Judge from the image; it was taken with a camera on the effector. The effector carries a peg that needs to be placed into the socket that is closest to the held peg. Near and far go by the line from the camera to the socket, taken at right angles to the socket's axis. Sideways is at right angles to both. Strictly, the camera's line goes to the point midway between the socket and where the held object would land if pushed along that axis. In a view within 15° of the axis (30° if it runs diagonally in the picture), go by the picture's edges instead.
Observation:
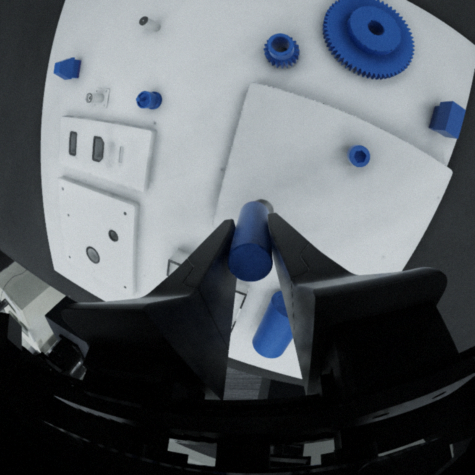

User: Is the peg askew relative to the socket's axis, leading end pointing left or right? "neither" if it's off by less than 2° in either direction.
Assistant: left
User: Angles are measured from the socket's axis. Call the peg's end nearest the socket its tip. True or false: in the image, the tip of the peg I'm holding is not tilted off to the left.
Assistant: False
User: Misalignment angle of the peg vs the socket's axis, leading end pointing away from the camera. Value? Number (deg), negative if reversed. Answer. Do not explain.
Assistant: 3.8
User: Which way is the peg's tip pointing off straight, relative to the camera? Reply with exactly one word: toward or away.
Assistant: away
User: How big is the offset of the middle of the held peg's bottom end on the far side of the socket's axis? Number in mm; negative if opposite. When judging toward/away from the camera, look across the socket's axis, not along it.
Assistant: -9.1
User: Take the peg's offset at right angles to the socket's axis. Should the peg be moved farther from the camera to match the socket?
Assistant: Yes
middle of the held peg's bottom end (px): [254, 215]
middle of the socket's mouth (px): [261, 211]
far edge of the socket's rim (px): [256, 221]
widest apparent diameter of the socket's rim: 25 px
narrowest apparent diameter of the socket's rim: 23 px
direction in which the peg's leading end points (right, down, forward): [0.08, -0.43, 0.90]
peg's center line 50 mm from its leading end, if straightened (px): [230, 263]
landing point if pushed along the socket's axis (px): [262, 197]
